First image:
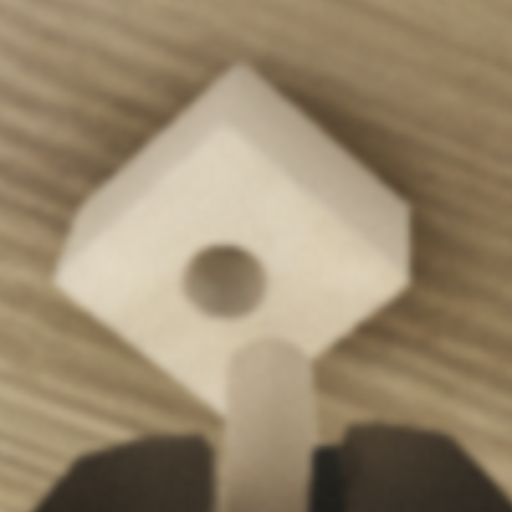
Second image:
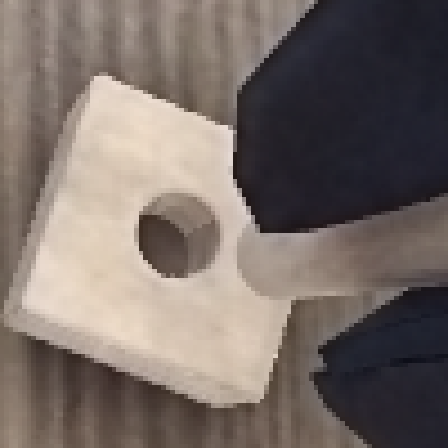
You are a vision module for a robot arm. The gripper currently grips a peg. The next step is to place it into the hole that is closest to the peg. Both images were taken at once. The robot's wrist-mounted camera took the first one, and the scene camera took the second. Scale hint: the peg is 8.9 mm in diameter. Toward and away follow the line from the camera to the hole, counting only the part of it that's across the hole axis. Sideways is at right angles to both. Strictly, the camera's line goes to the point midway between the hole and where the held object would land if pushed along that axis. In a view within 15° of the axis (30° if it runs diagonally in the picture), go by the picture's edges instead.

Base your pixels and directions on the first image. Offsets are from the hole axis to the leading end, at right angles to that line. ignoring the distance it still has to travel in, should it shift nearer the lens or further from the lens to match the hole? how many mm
further from the lens, 3.0 mm
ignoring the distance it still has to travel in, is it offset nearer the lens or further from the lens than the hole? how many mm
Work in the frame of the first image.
nearer the lens, 3.0 mm
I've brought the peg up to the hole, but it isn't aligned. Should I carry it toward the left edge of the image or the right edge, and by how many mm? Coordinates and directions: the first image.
The left edge, 6.2 mm
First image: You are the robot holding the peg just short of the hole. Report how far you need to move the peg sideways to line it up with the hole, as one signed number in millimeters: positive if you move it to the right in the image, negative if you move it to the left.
-6.2 mm
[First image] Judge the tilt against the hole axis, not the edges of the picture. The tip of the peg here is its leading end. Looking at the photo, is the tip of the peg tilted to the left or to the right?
To the left.
